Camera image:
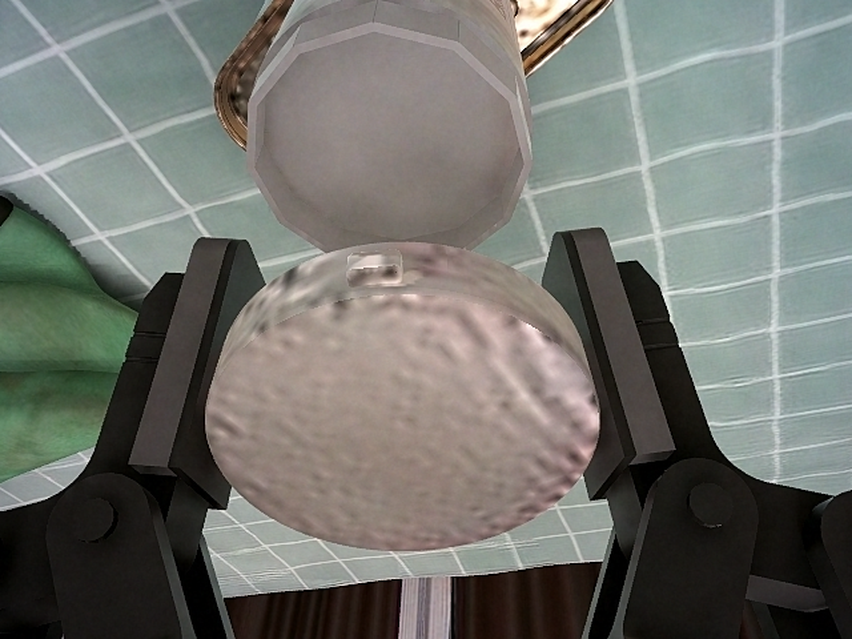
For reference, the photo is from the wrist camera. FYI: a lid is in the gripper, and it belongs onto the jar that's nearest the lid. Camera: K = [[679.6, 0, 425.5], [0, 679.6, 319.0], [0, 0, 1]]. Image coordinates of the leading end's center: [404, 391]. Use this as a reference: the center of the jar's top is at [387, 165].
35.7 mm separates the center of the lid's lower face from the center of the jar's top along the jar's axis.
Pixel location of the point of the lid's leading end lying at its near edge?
[424, 240]
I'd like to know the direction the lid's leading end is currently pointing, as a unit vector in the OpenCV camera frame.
[-0.02, -0.64, 0.76]
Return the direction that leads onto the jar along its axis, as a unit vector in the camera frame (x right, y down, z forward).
[0.04, -0.73, 0.68]
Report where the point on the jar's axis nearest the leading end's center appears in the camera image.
[365, 319]
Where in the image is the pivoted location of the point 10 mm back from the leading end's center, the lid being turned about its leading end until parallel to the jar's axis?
[400, 448]
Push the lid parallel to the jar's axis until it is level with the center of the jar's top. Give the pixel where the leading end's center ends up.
[417, 237]
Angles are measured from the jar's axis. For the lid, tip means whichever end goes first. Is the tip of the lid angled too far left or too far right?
Too far left
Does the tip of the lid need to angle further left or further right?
Further right
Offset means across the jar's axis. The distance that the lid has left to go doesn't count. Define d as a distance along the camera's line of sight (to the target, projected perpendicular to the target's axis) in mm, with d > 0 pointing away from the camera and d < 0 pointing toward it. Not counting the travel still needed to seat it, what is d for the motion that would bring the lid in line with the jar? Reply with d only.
-15.1
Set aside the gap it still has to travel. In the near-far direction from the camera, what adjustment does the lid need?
Move it nearer the camera.
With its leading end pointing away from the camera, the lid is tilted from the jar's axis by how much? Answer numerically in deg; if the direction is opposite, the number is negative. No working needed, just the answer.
7
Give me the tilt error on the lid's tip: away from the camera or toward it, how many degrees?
Away from the camera, 7°
